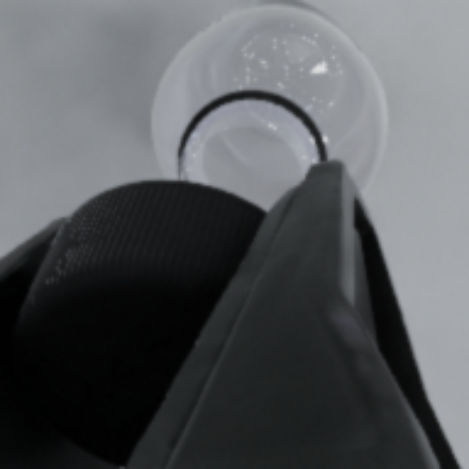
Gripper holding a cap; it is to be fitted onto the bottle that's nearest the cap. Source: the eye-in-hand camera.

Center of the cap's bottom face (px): (182, 296)
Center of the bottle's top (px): (245, 182)
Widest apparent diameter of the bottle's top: 132 px
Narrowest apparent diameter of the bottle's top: 125 px
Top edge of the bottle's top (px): (246, 117)
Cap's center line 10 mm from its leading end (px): (163, 361)
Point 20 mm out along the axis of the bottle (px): (234, 212)
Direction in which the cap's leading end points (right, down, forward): [0.15, -0.58, 0.80]
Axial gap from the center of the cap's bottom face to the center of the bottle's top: 74 mm
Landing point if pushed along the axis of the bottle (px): (247, 149)
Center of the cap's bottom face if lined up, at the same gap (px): (180, 350)

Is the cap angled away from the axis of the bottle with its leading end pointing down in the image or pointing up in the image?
Up

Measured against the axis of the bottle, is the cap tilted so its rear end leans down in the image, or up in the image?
Down

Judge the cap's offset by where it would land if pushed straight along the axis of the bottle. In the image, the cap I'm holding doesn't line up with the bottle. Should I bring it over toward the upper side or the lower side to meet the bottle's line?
lower

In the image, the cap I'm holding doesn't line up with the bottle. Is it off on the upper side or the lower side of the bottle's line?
upper
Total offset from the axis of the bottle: 6 mm
